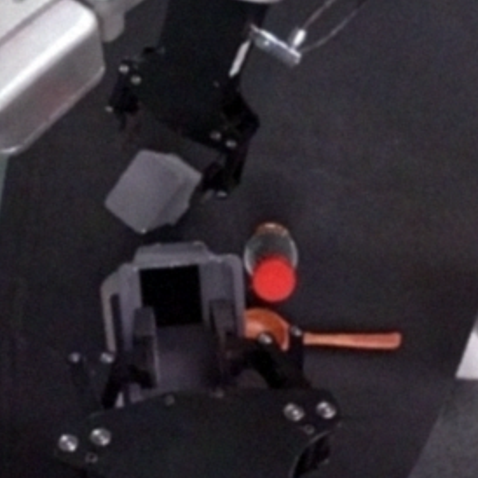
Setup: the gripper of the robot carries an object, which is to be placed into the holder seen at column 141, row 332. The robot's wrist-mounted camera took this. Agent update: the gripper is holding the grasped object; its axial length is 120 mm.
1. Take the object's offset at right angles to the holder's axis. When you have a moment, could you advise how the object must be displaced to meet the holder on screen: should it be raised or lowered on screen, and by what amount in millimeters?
Lowered, 41.3 mm
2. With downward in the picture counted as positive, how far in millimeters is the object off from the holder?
-41.3 mm
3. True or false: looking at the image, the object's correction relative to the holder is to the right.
False
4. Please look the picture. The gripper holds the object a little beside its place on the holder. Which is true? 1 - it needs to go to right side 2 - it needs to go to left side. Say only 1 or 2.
2
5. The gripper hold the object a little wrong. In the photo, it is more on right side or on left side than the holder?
Right side
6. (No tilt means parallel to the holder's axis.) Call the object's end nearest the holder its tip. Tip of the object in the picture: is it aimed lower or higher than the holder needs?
lower
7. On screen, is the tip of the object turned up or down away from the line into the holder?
down
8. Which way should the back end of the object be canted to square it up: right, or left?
It should be canted left.
